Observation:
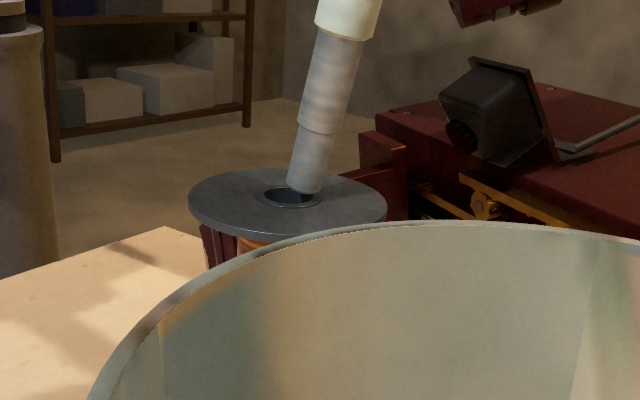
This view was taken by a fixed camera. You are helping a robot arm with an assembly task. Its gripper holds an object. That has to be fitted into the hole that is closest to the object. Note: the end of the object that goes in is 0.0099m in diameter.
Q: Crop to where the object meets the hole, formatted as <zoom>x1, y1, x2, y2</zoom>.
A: <zoom>210, 80, 360, 230</zoom>
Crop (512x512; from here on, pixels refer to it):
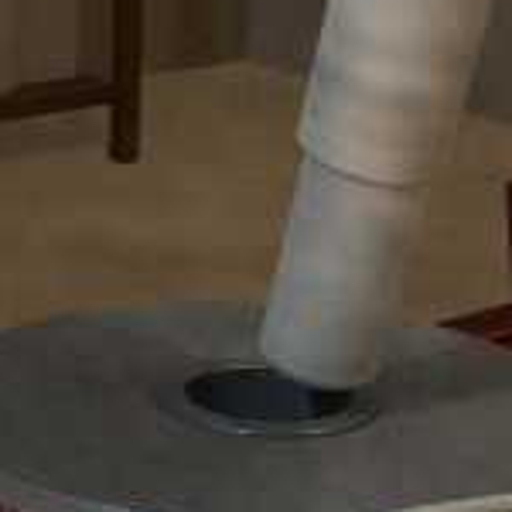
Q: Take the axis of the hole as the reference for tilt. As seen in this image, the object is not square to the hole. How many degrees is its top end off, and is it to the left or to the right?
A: 9.7 degrees, to the right
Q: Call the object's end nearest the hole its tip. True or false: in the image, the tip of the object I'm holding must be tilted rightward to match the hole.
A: True
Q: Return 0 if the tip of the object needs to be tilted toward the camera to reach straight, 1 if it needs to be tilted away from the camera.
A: 0
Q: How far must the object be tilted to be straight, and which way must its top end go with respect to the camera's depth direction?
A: 7.6 degrees, top end away from the camera
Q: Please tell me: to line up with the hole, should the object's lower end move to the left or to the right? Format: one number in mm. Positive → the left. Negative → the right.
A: +3.8
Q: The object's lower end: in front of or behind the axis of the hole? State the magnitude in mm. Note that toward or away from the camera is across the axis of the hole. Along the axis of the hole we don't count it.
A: in front, 0.9 mm
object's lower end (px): [316, 365]
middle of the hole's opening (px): [268, 393]
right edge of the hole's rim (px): [353, 398]
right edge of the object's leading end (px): [376, 378]
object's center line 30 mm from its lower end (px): [405, 17]
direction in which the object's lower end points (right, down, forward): [-0.24, 0.87, 0.44]
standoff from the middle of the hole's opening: 2.9 mm
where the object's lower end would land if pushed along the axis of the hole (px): [314, 399]
